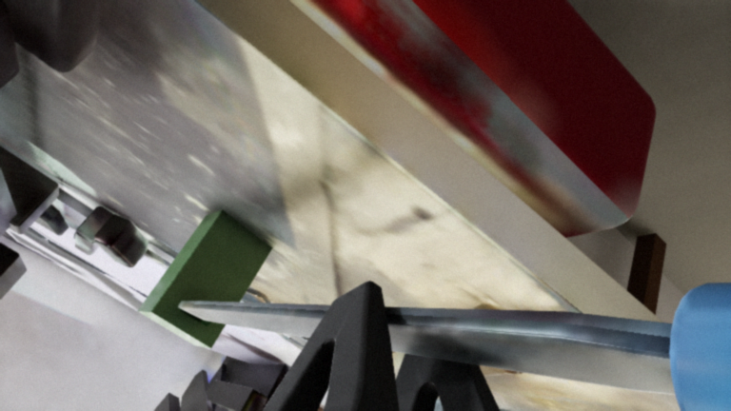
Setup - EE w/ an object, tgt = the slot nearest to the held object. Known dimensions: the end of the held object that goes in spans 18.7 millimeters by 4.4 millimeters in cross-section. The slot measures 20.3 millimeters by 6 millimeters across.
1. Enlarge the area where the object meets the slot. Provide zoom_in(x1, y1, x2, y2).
zoom_in(140, 270, 260, 390)
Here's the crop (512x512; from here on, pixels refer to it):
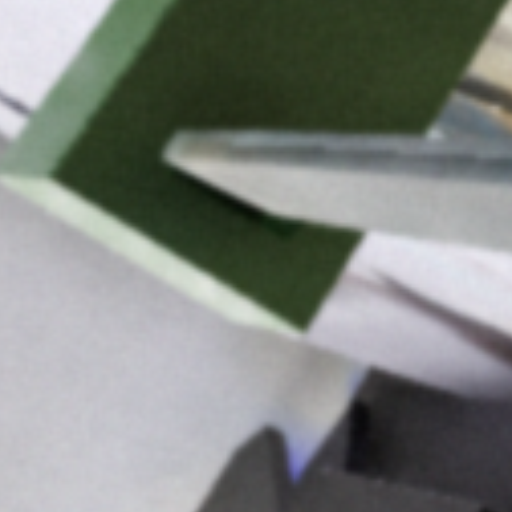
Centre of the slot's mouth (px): x=241, y=187
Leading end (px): x=229, y=173
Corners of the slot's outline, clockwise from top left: x=193, y=129, x=313, y=206, x=289, y=244, x=167, y=168
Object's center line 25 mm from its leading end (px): x=278, y=178
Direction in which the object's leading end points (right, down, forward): [-0.53, 0.15, 0.83]
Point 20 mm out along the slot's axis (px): x=296, y=191
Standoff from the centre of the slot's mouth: 6.6 mm
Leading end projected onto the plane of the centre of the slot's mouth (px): x=212, y=172
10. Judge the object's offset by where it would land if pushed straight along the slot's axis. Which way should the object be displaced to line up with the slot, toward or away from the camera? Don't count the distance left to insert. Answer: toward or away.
away
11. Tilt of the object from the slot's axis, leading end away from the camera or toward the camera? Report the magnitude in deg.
6° away
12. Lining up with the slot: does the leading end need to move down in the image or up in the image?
Down
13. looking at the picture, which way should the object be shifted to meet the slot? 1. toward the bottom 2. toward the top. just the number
1
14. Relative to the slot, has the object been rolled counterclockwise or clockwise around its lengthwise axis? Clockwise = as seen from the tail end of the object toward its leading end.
Counterclockwise
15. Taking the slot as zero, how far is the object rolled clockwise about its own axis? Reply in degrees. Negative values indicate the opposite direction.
-5
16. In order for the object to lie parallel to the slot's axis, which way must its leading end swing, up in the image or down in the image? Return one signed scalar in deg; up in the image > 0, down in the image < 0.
-1
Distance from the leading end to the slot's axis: 4.6 mm
